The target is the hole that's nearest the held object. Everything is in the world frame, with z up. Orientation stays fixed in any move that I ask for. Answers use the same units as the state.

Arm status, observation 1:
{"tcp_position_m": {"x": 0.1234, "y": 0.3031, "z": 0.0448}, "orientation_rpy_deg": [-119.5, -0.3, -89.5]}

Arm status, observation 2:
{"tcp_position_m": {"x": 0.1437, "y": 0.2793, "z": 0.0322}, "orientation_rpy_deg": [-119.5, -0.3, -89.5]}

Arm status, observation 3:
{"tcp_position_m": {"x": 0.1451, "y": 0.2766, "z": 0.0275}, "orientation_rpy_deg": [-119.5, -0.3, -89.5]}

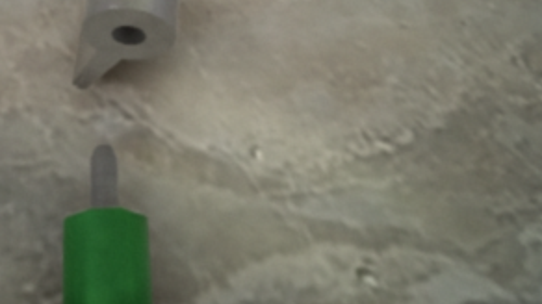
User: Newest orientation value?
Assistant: [-119.5, -0.3, -89.5]

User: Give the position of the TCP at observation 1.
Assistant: {"x": 0.1234, "y": 0.3031, "z": 0.0448}

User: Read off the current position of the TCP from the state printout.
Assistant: {"x": 0.1451, "y": 0.2766, "z": 0.0275}
